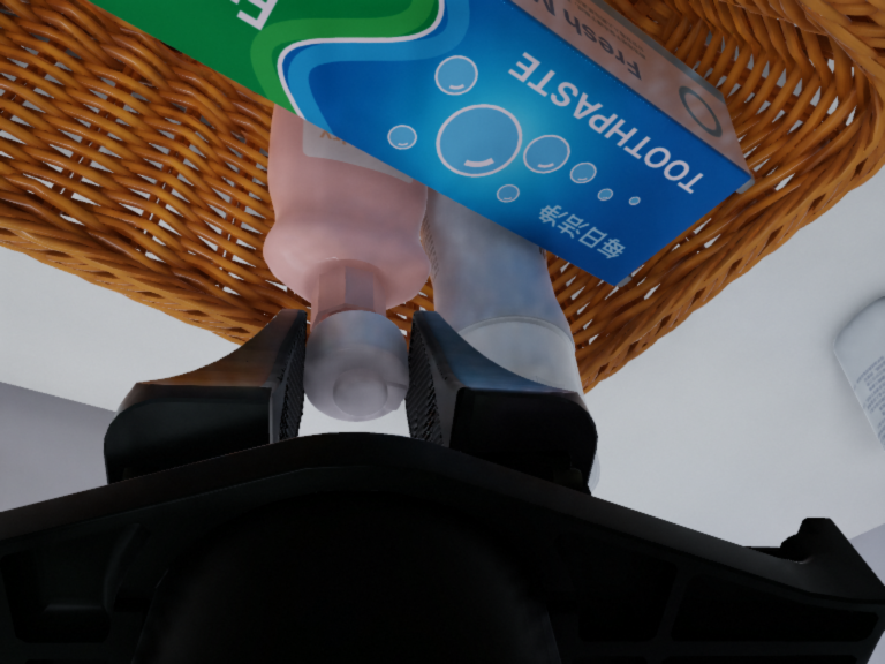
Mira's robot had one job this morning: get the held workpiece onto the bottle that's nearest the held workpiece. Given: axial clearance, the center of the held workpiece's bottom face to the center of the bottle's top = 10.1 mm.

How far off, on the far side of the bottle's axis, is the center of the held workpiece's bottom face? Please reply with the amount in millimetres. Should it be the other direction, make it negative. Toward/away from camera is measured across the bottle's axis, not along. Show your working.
Leading end at (356, 347), bottle at (348, 328)
Gap along the axis ≈ 10.1 mm
Pushed straight on, it lands at (356, 318)
Its miss has a component of 10.8 px closer to the camera
Scale that way ≈ 2.5 px/mm
Offset = 10.8 / 2.5 = 4.3 mm
Final answer: -4.3
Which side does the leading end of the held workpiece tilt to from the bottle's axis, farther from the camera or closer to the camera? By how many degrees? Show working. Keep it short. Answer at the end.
Leading end at (356, 347)
10 mm back along its center line: (356, 374)
If it were straight, that would be at (357, 379)
The difference has a component of 4.4 px closer to the camera
At about 2.49 px/mm, that's 4.4 / 2.49 = 1.8 mm
Its back end leans asin(1.8 / 10) = 10° that way, so its leading end points farther from the camera
Final answer: 10 degrees farther
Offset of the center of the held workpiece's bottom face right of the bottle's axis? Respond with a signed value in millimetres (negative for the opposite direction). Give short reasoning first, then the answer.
Leading end at (356, 347), bottle at (348, 328)
Gap along the axis ≈ 10.1 mm
Pushed straight on, it lands at (356, 318)
Its miss has a component of 8.6 px right
Scale that way ≈ 3.81 px/mm
Offset = 8.6 / 3.81 = 2.3 mm
Final answer: 2.3
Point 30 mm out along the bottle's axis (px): (347, 423)
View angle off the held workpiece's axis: 40 degrees
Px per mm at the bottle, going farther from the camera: 2.5
